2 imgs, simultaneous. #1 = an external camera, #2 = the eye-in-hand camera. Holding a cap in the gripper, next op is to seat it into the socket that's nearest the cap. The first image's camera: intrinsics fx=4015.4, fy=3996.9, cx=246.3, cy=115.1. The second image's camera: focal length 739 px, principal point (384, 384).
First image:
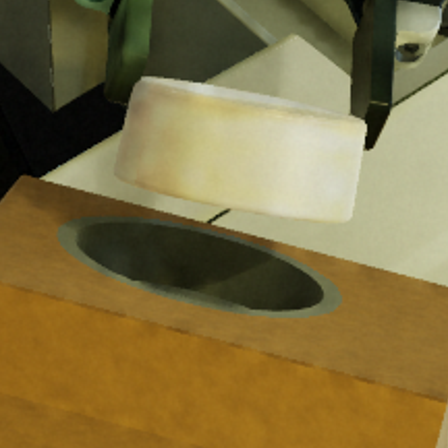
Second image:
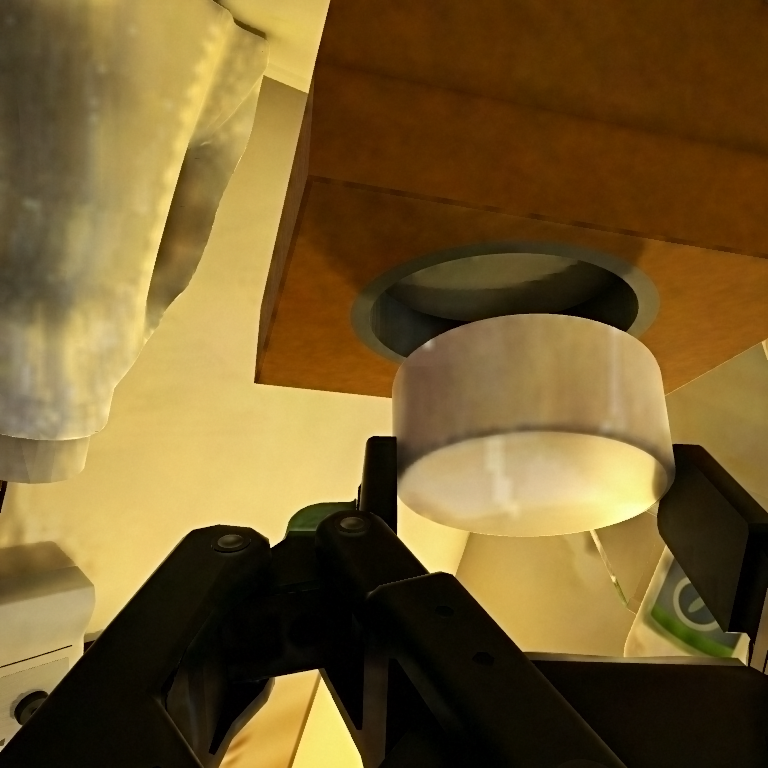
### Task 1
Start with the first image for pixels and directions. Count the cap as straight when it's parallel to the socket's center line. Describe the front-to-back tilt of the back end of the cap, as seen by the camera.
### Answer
Leaning away from the camera
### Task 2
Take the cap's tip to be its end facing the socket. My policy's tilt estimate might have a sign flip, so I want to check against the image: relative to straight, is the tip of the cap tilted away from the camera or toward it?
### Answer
The tip is tilted toward the camera.
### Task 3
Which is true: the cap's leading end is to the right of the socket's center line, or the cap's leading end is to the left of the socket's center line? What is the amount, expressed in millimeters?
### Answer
right, 3.8 mm
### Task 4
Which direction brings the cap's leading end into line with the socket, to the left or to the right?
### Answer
left
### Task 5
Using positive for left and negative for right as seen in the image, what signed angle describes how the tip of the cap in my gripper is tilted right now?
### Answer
-3°
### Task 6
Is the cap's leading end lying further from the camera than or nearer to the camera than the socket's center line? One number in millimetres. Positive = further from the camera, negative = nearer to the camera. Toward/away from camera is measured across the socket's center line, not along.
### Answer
2.7
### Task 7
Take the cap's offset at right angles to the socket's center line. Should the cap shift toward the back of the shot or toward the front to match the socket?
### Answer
Toward the front
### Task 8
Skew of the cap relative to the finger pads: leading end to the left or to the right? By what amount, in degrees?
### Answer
0°
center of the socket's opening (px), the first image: (199, 265)
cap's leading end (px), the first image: (230, 200)
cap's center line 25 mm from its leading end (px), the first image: (249, 104)
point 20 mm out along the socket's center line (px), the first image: (217, 192)
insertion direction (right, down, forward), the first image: [-0.23, 0.95, 0.22]
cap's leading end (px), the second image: (522, 387)
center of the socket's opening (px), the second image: (500, 322)
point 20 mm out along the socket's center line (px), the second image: (503, 397)
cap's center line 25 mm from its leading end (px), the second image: (529, 485)
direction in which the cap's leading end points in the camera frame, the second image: [0.03, -0.86, 0.51]
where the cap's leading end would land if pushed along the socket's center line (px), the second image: (518, 319)
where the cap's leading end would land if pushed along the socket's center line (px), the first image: (214, 266)
